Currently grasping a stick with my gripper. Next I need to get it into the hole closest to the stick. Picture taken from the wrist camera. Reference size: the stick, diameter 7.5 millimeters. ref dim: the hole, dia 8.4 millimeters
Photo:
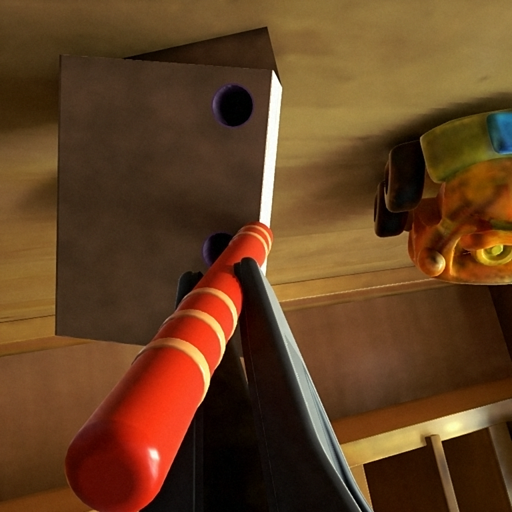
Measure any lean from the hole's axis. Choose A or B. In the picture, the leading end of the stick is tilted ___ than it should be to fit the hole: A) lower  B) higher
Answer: B
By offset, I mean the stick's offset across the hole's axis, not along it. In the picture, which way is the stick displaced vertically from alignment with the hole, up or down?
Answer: Up
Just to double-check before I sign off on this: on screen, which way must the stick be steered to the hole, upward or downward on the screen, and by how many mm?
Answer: Downward, 3.8 mm
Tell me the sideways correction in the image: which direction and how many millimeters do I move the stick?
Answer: Left, 7.9 mm
